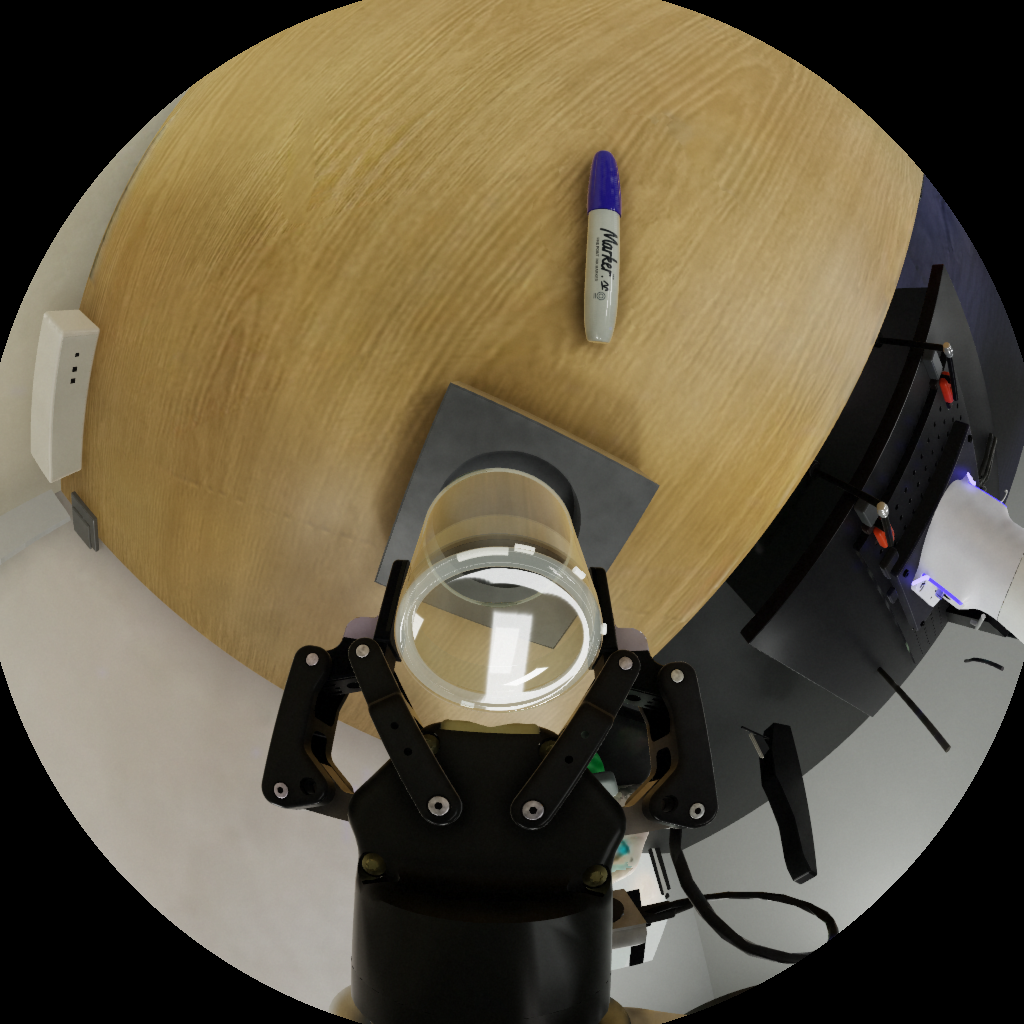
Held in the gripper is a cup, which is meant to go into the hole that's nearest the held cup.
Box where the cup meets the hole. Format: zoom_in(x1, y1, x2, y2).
zoom_in(310, 420, 650, 760)
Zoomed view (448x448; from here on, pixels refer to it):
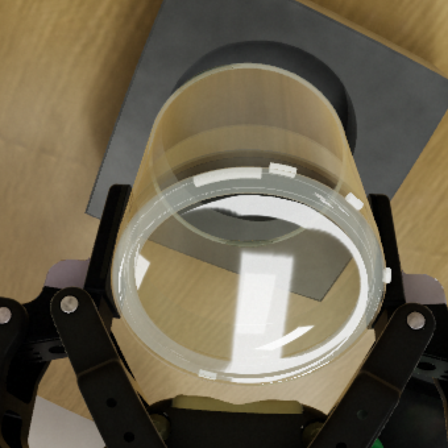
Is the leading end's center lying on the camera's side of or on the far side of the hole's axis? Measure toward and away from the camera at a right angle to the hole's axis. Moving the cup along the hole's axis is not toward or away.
Far side
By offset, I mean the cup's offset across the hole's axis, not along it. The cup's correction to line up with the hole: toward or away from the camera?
Toward
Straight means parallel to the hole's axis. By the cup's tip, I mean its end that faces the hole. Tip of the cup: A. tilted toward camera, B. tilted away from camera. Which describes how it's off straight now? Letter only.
B
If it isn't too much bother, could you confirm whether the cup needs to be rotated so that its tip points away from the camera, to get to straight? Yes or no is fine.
No
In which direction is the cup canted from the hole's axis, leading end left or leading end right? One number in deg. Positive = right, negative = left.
-1.1
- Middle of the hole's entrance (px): (258,137)
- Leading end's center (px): (246,160)
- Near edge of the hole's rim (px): (260,39)
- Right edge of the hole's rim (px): (356,139)
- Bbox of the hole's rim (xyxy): [162, 40, 356, 221]
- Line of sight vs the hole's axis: 23.4°
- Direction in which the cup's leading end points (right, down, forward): [-0.04, -0.34, 0.94]
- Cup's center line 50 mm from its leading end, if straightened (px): (243,229)
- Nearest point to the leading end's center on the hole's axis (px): (258,152)
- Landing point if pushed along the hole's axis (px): (247,145)
